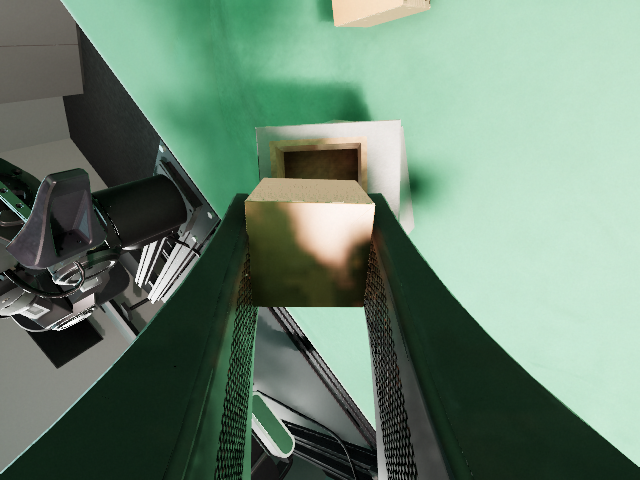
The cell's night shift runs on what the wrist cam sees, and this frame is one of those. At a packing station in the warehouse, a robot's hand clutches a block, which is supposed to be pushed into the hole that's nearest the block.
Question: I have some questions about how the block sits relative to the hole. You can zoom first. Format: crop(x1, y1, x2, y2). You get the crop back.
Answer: crop(210, 70, 470, 330)
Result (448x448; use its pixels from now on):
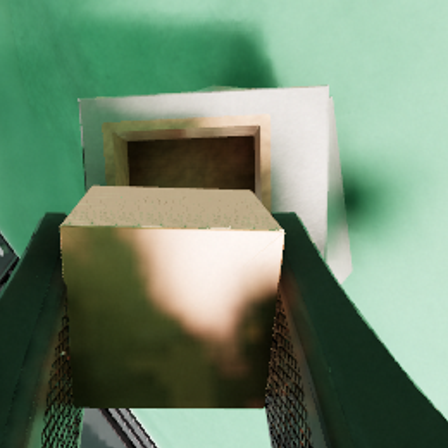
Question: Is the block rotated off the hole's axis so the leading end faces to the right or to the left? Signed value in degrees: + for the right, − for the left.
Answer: -5
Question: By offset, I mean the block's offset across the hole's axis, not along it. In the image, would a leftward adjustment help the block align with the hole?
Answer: No
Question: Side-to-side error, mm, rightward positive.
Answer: -2.6 mm
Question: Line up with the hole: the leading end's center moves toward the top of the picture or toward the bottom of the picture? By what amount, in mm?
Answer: 11.8 mm up
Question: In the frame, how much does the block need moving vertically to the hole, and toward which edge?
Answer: 11.8 mm, toward the top edge
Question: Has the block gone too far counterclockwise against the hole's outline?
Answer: No
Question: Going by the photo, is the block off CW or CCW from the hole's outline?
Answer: It's off 4° CW.
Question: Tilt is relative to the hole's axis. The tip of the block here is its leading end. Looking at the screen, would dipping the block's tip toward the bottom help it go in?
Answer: Yes
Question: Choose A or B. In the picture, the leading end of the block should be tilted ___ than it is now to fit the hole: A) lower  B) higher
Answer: A
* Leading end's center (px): (170, 260)
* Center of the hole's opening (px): (188, 201)
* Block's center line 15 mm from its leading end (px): (170, 288)
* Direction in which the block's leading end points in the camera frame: [-0.04, -0.39, 0.92]
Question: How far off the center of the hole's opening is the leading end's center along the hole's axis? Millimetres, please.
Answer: Hard to tell when looking along the axis: roughly 10 to 22 mm. A side view would settle it.
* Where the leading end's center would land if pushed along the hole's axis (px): (177, 252)
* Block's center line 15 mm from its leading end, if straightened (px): (162, 271)
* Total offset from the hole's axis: 12.0 mm
